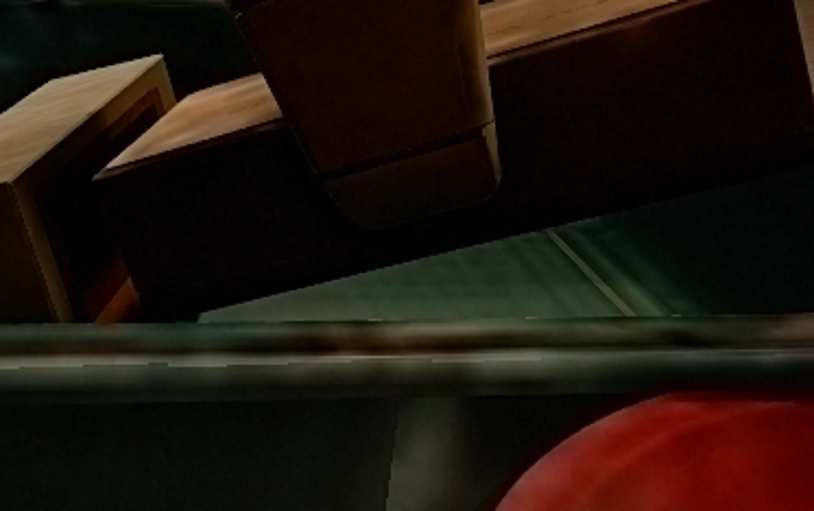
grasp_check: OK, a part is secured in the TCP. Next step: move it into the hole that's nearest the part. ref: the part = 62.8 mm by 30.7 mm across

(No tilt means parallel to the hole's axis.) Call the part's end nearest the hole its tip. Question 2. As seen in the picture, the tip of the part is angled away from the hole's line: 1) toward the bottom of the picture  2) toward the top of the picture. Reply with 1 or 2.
1
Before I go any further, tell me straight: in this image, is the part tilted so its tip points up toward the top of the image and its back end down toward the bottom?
No
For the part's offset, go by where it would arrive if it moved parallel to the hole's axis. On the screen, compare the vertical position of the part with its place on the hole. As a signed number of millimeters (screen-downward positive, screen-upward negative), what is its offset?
-3.5 mm
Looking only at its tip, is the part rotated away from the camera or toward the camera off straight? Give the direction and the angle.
Away from the camera, 3°
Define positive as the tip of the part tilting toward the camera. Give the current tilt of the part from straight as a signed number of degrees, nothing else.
-3
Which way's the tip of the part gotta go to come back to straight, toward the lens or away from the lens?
Toward
